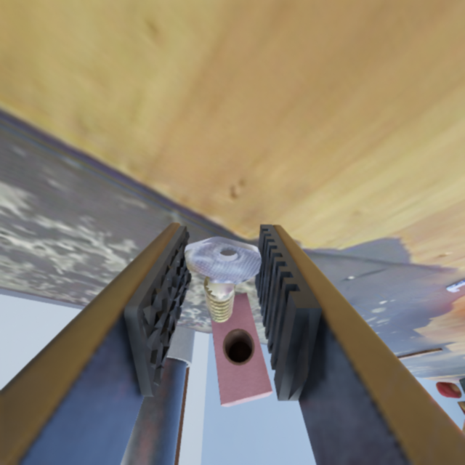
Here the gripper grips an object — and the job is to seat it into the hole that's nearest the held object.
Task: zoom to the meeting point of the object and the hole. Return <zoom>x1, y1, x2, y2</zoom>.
<zoom>150, 260, 290, 400</zoom>
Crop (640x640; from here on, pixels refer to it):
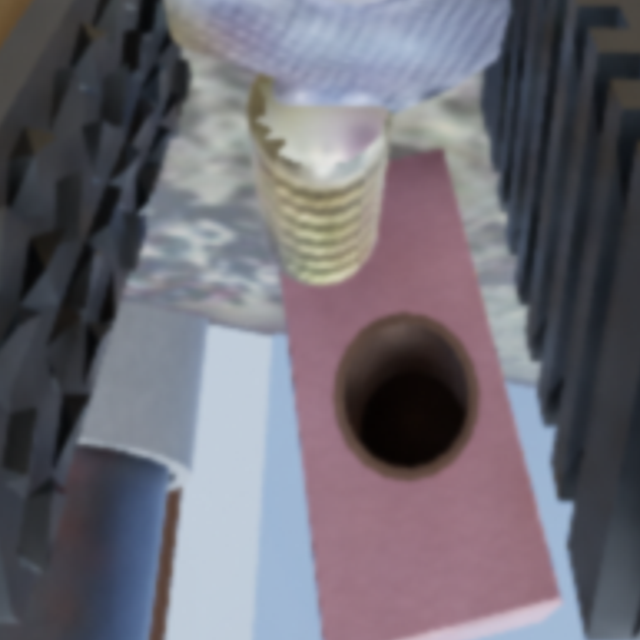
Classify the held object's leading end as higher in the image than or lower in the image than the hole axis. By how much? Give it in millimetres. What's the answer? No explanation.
Higher, 8.2 mm
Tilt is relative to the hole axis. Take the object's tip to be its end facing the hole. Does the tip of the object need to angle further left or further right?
Further right
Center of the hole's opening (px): [406, 392]
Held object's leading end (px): [319, 228]
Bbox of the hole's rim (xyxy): [343, 323, 469, 468]
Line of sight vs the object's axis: 19.8°
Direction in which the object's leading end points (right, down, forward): [-0.05, 0.66, 0.75]
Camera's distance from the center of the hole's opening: 13.1 cm
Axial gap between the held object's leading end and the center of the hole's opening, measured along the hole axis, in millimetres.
Unclear from nearly end-on: probably 32 to 46 mm. A look from the side would settle it.
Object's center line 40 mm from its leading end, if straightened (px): [254, 21]
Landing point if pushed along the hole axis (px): [349, 323]
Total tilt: 7.0°
